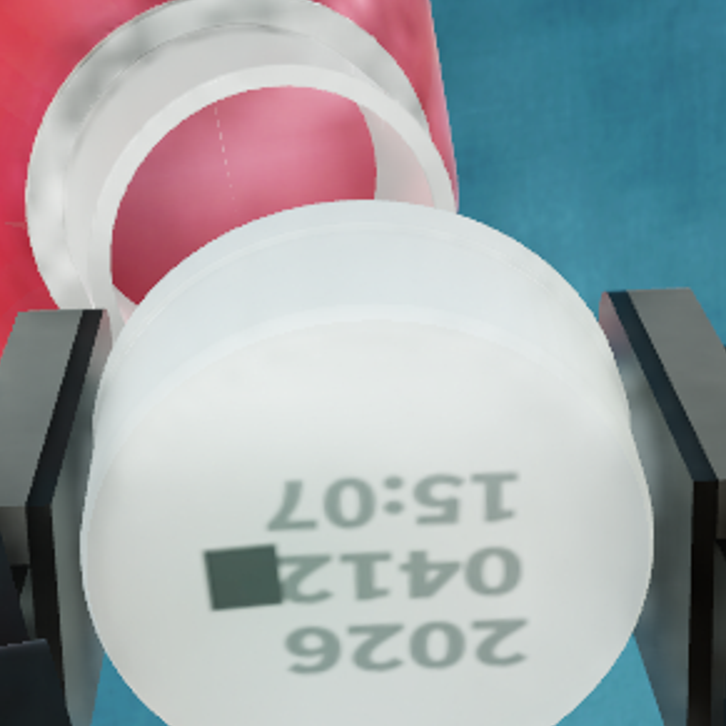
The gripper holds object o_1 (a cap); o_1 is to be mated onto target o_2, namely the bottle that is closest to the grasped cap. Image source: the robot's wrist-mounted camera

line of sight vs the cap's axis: 32°
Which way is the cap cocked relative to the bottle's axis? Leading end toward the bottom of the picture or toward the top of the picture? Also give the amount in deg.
8° up
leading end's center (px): [360, 437]
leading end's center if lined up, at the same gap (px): [369, 372]
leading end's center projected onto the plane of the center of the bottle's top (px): [269, 305]
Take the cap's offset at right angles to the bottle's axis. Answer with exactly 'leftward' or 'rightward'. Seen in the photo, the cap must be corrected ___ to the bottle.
rightward
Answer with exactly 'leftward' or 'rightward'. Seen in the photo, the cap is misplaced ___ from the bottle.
leftward
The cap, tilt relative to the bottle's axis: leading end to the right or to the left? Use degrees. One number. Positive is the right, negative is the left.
14
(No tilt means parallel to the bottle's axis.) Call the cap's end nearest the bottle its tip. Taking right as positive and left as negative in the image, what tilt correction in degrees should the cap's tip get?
-14°
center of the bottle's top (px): [277, 249]
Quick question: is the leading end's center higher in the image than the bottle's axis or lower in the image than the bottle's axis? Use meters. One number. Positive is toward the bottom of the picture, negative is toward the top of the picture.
0.0052
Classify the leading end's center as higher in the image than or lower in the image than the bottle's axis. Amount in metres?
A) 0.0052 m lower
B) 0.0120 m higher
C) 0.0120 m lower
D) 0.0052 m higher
A
